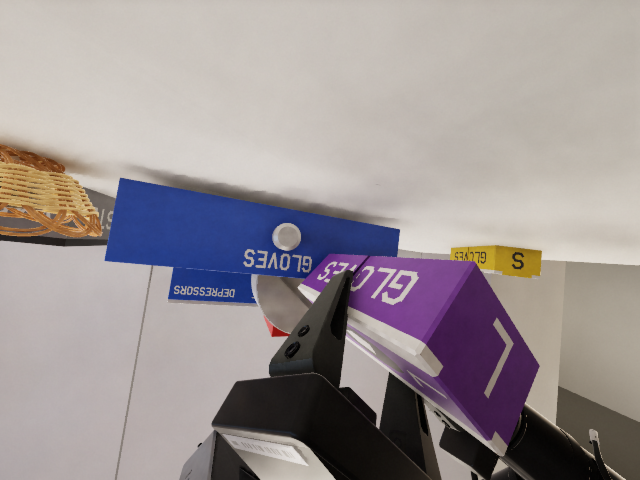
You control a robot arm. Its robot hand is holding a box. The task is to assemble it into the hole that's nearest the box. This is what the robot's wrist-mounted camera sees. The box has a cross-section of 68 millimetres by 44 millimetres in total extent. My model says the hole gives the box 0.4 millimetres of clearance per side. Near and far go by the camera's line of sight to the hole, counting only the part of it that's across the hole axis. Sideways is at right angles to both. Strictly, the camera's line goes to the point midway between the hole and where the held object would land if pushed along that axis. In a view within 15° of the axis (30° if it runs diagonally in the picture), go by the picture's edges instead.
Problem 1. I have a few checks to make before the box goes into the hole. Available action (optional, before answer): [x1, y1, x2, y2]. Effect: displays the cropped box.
[250, 110, 600, 460]
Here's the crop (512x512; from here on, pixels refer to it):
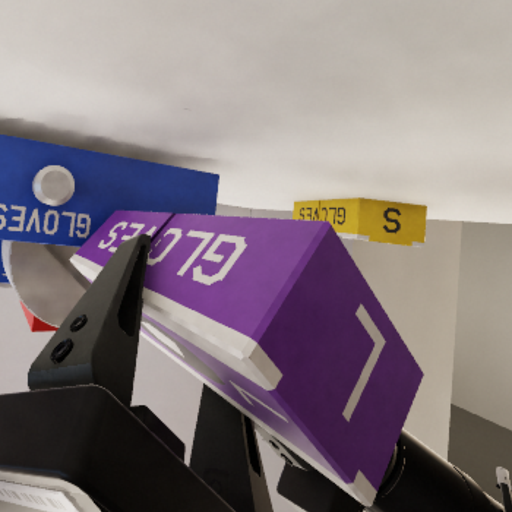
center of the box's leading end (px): [126, 270]
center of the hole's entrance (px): [87, 252]
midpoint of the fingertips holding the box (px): [182, 291]
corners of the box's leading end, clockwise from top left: [116, 208], [176, 280], [136, 331], [68, 259]
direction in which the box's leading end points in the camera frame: [-0.40, 0.04, 0.92]
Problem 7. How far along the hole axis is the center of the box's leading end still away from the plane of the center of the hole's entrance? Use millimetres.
Can't tell exactly at this size: probably 38 to 65 mm. A closer look would help.
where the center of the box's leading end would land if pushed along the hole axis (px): [88, 252]
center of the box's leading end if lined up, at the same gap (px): [125, 269]
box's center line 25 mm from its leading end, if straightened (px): [148, 280]
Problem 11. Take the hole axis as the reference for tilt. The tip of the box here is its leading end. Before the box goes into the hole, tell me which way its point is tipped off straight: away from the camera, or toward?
Away
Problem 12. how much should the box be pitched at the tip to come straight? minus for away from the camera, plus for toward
+3°
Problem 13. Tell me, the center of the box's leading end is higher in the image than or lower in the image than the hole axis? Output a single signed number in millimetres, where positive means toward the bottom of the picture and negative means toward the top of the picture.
0
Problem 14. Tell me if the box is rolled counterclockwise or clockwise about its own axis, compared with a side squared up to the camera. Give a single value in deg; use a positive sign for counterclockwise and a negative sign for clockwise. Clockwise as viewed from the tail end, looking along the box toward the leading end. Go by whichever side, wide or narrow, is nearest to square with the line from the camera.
-22
